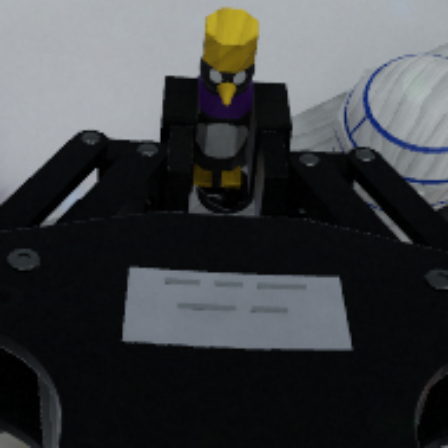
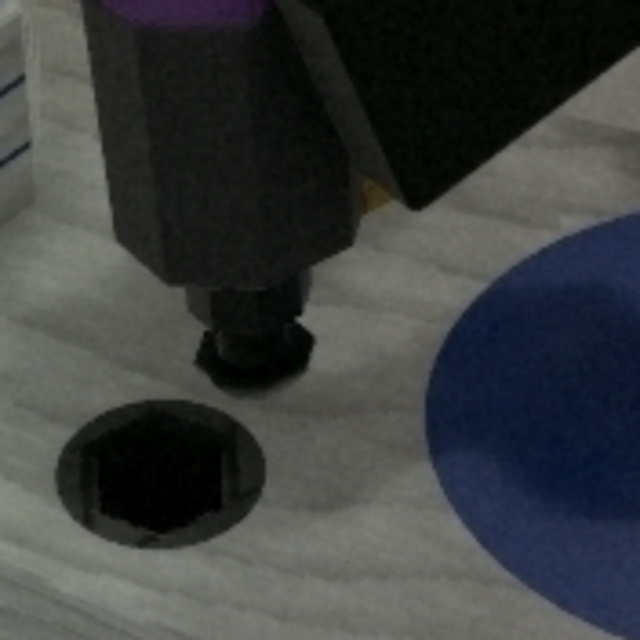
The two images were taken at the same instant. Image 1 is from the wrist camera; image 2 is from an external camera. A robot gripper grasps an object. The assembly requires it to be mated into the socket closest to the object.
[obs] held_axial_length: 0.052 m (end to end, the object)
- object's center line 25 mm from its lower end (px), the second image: (227, 64)
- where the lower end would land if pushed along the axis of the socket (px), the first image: (213, 209)
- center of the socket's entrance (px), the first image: (226, 190)
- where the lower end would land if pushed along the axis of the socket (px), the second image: (254, 464)
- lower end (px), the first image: (212, 188)
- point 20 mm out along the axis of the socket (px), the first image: (224, 139)
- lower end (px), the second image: (256, 376)
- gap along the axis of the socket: 9 mm
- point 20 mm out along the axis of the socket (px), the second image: (153, 266)
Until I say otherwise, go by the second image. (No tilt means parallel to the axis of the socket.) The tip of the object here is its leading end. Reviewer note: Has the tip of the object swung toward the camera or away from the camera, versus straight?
The tip has swung 4° toward the camera.
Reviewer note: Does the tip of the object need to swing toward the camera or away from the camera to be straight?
The tip needs to swing 4° away from the camera.
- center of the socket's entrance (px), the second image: (158, 472)
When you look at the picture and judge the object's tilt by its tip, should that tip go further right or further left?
The tip should go further left.
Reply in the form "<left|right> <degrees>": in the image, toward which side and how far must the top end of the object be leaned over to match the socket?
right 4
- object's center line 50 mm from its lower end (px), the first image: (231, 31)
